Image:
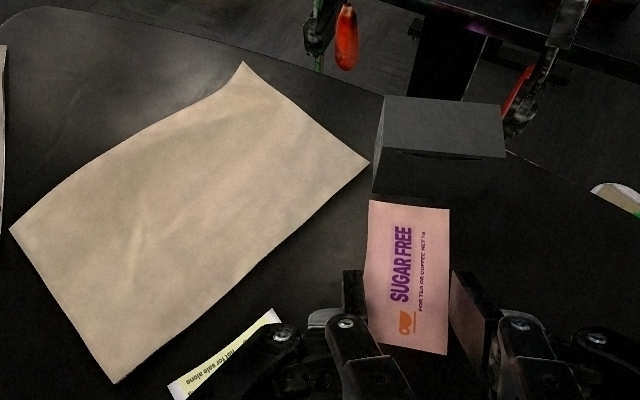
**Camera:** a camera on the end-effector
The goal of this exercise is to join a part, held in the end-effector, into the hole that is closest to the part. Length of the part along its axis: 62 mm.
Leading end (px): (408, 204)
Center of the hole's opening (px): (440, 157)
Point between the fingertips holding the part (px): (403, 292)
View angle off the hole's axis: 55.8 degrees
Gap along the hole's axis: 2.40 cm
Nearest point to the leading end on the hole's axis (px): (442, 203)
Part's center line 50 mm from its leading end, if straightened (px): (407, 317)
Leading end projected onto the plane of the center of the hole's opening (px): (409, 160)

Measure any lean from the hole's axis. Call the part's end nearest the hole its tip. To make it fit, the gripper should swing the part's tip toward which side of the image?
Left

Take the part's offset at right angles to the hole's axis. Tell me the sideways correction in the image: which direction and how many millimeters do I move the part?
Right, 14.2 mm

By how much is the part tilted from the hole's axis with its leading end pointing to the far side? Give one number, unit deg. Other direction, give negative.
-0.9

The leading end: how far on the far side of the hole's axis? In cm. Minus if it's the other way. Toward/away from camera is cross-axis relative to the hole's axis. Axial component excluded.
+0.13

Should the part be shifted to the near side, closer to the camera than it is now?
Yes
